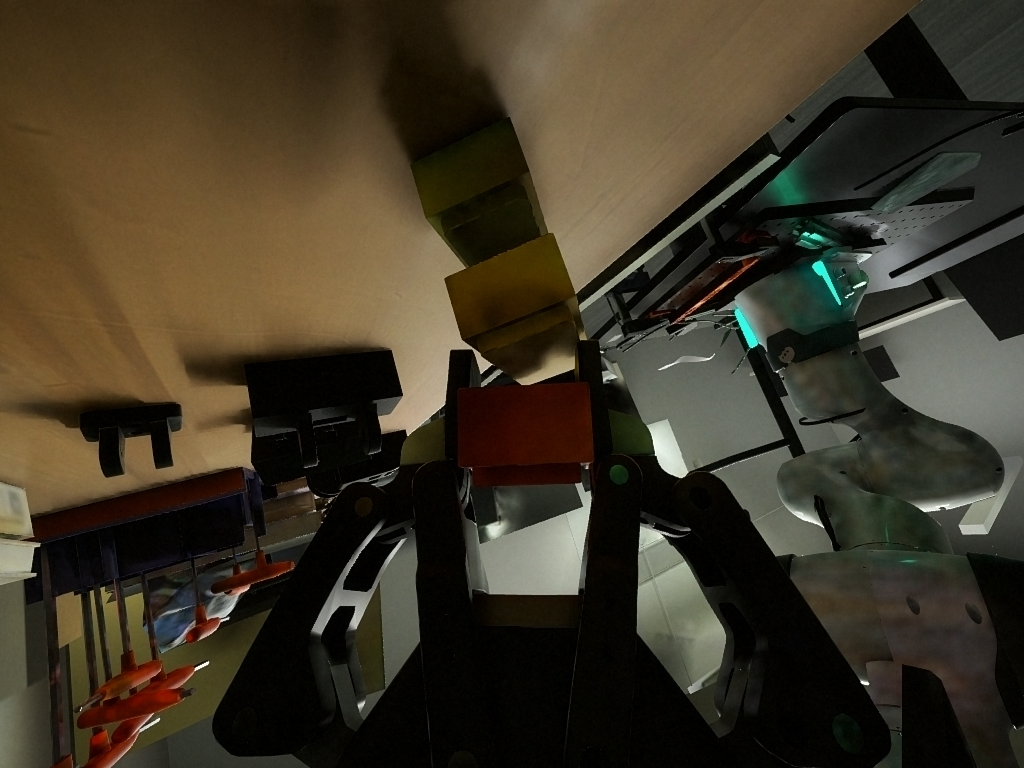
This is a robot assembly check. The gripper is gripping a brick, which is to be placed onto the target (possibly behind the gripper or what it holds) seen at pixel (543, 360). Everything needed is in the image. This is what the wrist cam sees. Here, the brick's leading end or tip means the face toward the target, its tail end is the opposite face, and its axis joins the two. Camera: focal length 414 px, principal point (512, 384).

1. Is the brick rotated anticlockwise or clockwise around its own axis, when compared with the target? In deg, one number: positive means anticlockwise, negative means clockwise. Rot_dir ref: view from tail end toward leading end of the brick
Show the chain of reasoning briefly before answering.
Across its leading end, its midline runs from (476, 408) to (577, 404)
Matched to the target, that would run from (478, 410) to (577, 402)
So it's rolled about 11° clockwise
So: -11
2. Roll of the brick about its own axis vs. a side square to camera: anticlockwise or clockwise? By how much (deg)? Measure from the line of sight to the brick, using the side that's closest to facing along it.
1° anticlockwise
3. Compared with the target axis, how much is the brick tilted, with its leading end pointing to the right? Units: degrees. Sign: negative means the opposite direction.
15
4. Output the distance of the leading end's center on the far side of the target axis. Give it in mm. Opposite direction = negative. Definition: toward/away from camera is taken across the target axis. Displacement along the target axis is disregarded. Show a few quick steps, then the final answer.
Leading end at (526, 406), target at (543, 360)
Gap along the axis ≈ 13.2 mm
Pushed straight on, it lands at (514, 368)
Its miss has a component of 2.0 px nearer to the camera
Scale that way ≈ 0.77 px/mm
Offset = 2.0 / 0.77 = 2.6 mm
So: -2.6
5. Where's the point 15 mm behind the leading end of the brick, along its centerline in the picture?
(528, 454)
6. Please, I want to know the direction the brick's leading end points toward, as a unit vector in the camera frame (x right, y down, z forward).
[-0.03, -0.97, 0.22]
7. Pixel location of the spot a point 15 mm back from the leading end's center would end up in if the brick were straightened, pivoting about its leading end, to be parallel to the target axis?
(541, 452)
